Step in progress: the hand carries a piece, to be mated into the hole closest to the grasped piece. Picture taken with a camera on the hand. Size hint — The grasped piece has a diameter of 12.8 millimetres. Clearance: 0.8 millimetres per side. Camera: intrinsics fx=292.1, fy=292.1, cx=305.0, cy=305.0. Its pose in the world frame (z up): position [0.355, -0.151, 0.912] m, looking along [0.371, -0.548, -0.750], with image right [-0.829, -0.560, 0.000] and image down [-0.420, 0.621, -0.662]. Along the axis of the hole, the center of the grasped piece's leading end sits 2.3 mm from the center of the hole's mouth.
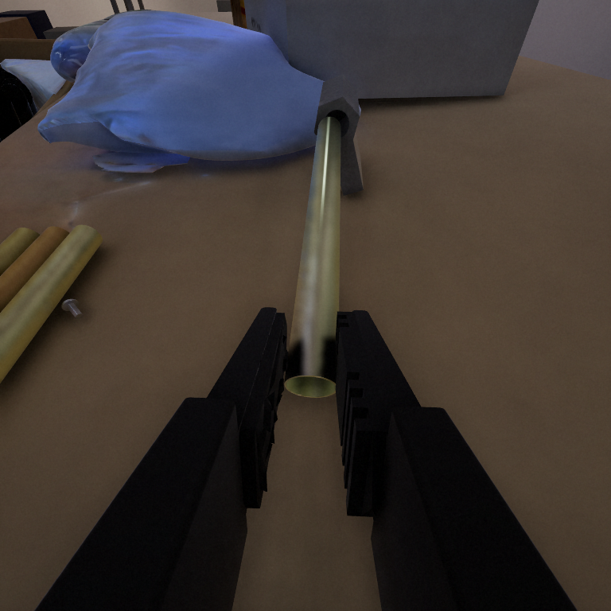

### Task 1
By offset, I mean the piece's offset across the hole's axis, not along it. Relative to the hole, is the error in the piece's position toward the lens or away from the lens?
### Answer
Away from the lens

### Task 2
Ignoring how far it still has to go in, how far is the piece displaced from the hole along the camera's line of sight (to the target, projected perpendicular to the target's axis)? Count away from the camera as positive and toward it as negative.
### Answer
+1.7 mm

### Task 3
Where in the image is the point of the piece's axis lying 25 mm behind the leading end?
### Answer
(327, 149)

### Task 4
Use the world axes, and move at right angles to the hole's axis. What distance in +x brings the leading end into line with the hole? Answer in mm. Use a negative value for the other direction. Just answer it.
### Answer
-3.2

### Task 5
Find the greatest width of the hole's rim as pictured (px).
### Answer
29

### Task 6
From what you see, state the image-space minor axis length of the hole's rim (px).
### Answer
26

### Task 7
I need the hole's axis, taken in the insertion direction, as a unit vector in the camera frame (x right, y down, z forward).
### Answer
[0.09, -0.75, 0.66]

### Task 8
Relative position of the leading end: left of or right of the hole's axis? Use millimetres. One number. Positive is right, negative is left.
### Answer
-3.6

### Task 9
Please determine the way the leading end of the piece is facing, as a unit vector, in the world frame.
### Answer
[0.49, -0.87, 0.05]

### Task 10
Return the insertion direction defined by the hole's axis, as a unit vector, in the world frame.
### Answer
[0.49, -0.87, 0.00]

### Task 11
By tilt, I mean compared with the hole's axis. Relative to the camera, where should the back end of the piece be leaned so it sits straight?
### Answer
Toward the camera

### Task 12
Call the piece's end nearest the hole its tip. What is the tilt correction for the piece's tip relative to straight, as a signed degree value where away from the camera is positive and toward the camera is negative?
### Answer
+3°

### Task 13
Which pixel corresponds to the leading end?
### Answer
(329, 129)

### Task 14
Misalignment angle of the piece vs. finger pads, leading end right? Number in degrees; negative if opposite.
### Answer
2

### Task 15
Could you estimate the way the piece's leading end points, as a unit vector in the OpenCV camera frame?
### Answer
[0.08, -0.78, 0.62]

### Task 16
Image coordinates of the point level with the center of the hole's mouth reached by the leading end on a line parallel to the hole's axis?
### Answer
(329, 128)

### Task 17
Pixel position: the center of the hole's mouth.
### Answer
(336, 124)
